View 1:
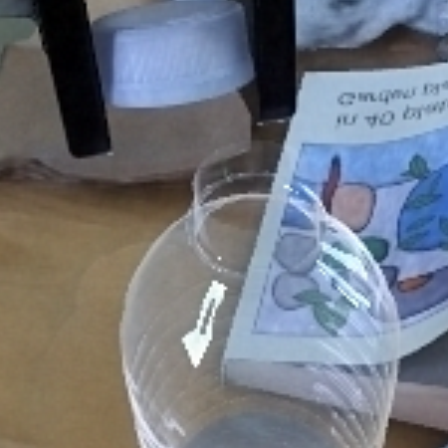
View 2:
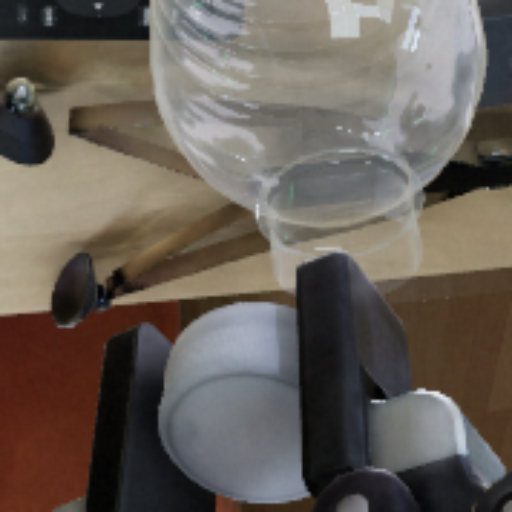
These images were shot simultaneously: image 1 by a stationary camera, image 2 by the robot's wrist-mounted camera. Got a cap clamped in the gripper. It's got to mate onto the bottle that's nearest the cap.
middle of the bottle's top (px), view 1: [256, 218]
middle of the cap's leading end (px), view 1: [175, 82]
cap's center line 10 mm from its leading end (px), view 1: [166, 25]
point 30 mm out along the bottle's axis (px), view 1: [255, 96]
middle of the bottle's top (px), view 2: [340, 212]
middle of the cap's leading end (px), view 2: [265, 381]
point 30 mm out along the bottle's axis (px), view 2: [363, 373]
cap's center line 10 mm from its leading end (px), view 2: [256, 428]
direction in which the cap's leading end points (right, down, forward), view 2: [0.10, -0.54, 0.84]
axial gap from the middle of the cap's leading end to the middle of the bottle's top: 30 mm
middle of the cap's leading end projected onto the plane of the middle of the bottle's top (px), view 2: [252, 216]
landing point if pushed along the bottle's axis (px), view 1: [187, 204]
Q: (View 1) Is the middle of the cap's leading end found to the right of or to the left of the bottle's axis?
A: left
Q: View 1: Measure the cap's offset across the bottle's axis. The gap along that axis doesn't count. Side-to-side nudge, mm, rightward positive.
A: 13 mm
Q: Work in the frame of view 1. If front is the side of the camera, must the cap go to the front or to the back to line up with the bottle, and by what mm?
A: To the front, 5 mm.
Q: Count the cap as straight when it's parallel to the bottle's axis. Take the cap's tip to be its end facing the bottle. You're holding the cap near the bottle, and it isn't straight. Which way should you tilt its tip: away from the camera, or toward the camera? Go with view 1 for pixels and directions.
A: away
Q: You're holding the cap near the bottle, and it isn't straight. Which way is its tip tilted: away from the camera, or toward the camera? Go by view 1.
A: toward
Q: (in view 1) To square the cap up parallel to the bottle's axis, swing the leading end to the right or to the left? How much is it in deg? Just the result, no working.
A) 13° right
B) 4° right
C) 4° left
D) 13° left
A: C
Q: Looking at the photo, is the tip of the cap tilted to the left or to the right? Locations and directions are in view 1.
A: To the right.
